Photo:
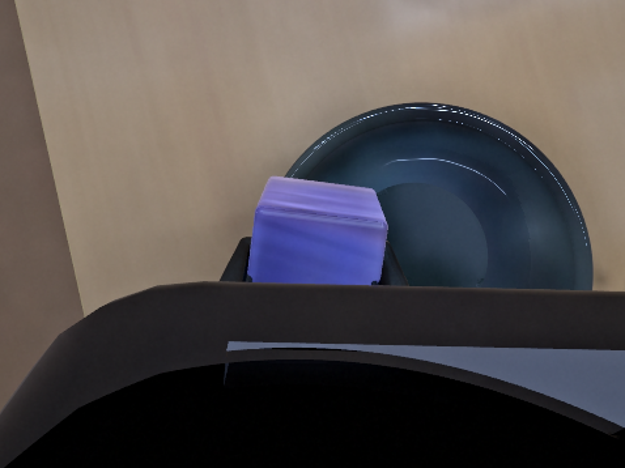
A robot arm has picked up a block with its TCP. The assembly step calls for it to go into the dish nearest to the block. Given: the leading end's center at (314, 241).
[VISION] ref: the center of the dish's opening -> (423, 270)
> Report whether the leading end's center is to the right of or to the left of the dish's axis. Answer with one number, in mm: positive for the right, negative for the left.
-30
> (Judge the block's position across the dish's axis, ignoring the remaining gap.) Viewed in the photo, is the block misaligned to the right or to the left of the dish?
Left
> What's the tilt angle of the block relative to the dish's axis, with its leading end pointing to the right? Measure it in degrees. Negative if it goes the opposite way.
-1.2
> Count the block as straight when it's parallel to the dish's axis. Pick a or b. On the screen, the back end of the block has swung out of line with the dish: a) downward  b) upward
a
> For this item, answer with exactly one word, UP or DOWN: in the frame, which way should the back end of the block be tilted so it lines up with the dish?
UP
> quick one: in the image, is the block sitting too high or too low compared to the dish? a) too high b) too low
a
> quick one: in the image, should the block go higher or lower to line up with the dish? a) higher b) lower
b
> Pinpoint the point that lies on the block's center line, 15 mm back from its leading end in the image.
(313, 264)
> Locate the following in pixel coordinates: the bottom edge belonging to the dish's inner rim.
(424, 423)
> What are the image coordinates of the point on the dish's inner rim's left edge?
(273, 270)
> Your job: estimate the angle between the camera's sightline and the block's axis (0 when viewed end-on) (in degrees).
19.8
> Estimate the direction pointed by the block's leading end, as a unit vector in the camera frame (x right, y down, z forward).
[-0.01, -0.11, 0.99]
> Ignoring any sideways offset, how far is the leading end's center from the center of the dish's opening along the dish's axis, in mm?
12 mm
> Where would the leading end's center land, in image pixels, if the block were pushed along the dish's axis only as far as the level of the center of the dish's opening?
(316, 231)
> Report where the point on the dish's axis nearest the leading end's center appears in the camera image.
(431, 283)
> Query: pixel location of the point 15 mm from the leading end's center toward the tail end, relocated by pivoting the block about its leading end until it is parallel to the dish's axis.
(312, 255)
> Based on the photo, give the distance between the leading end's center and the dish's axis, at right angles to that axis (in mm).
31
